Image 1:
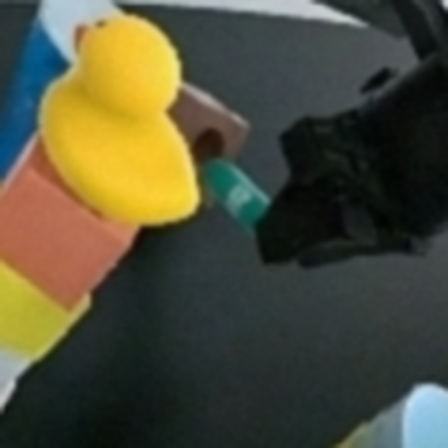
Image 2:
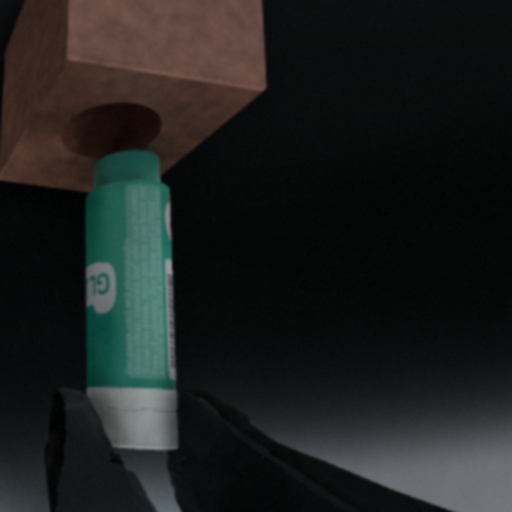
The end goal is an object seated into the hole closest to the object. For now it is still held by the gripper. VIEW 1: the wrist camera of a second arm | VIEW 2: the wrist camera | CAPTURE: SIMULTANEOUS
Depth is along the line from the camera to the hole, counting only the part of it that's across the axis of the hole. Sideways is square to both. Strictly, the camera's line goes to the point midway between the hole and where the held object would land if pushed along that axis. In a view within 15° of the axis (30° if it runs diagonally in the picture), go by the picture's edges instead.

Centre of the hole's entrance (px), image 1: [208, 147]
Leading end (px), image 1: [213, 170]
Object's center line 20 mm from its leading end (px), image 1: [234, 191]
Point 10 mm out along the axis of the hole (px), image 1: [219, 156]
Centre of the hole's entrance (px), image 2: [109, 132]
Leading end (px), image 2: [125, 164]
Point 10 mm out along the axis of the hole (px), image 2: [108, 172]
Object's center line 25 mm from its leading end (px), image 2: [127, 262]
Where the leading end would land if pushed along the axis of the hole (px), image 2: [125, 160]
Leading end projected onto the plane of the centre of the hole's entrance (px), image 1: [212, 169]

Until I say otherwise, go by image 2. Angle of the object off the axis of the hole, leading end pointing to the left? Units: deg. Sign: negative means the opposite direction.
+1.5

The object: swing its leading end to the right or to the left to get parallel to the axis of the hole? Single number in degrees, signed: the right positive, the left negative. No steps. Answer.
+1.5

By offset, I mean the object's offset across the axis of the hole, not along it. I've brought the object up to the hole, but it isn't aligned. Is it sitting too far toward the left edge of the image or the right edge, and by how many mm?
The right edge, 3.7 mm

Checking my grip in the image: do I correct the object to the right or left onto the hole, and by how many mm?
Left, 3.7 mm

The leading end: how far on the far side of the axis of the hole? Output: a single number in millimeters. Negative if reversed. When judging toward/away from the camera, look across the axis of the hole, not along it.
+13.3

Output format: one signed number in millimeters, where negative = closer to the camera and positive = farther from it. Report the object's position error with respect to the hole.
13.3

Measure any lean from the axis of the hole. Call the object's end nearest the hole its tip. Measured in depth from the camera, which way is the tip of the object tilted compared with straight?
Toward the camera

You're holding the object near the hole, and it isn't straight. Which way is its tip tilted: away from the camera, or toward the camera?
toward
